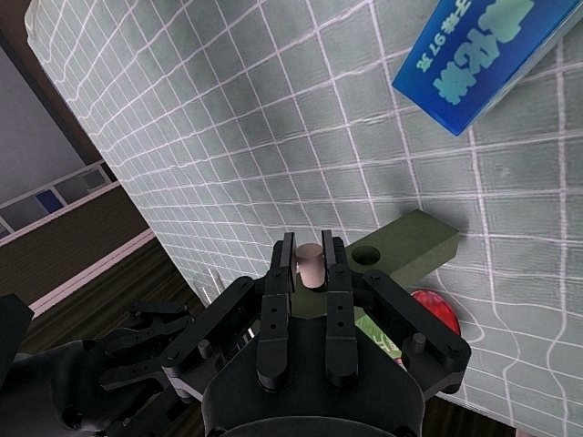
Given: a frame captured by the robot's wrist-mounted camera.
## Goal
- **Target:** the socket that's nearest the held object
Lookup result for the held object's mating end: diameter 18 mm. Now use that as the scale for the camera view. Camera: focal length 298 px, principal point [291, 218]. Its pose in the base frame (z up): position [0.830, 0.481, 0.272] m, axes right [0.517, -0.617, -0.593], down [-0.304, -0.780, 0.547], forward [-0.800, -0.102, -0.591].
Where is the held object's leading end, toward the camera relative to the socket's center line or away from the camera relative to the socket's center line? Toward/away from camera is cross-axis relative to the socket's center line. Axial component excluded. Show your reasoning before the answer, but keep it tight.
Leading end at [313, 281], socket at [320, 280]
Gap along the axis ≈ 4.1 mm
Pushed straight in, it lands at [314, 284]
Its miss has a component of 3.1 px toward the camera
Scale that way ≈ 1.04 px/mm
Offset = 3.1 / 1.04 = 3.0 mm
=> Toward
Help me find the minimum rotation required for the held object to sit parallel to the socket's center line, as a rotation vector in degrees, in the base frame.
[6, -5, -6]
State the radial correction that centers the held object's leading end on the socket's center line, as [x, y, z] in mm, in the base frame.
[1.4, -1.1, -5.3]
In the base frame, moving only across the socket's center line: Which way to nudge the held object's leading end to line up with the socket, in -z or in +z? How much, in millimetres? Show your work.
Move right ≈ 4.7 mm, along [0.60, -0.48, -0.64]
Move away from the camera ≈ 3.0 mm, along [-0.50, 0.40, -0.77]
z: 4.7 × -0.64 + 3.0 × -0.77 = -5.3 mm
=> 5.3 mm -z
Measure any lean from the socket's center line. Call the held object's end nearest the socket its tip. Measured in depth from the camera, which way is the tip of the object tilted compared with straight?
Toward the camera
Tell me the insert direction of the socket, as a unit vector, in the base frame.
[-0.63, -0.78, 0.00]
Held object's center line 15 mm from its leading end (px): [311, 264]
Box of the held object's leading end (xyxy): [302, 274, 324, 288]
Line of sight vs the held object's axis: 52°
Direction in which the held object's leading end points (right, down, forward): [0.16, 0.89, 0.44]
